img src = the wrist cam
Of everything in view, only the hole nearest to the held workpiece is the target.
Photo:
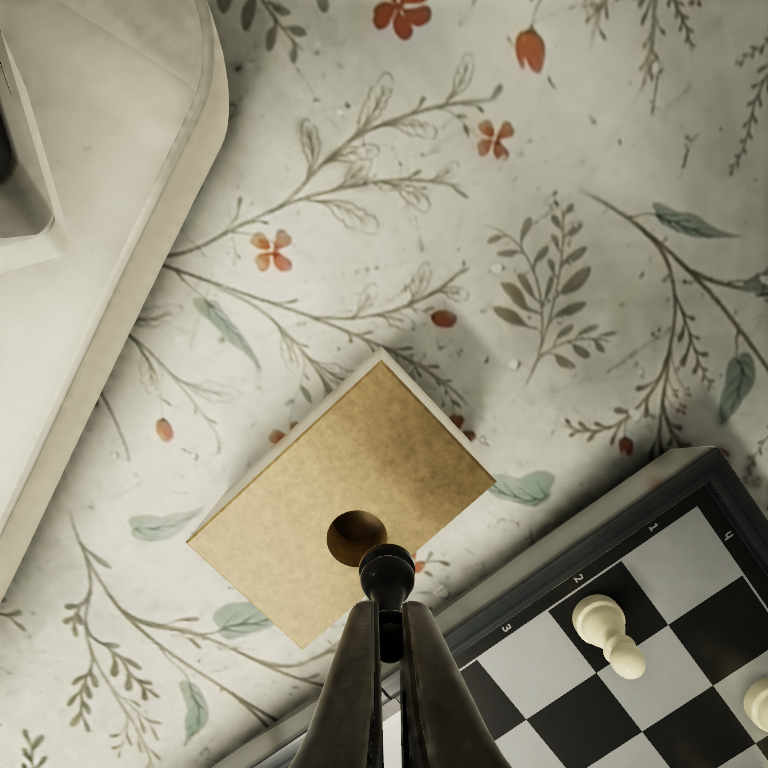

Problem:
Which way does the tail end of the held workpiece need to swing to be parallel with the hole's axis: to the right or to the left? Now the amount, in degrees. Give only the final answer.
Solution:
1 deg left
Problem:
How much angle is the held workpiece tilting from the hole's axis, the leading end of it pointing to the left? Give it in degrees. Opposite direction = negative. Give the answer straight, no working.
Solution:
1
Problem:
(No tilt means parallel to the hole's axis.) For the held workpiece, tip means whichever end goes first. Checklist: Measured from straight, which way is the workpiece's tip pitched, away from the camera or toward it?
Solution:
The tip is pitched 10° toward the camera.
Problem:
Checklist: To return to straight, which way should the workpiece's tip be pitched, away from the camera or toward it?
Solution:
The tip should be pitched 10° away from the camera.
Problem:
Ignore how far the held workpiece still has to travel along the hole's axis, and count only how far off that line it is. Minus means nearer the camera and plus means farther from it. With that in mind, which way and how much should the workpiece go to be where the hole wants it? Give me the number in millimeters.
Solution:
+5.4 mm
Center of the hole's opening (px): [357, 539]
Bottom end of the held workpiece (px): [386, 565]
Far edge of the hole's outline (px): [356, 567]
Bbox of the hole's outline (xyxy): [326, 510, 387, 567]
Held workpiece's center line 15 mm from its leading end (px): [388, 618]
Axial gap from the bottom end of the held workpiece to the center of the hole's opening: 22.4 mm
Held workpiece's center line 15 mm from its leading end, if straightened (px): [388, 607]
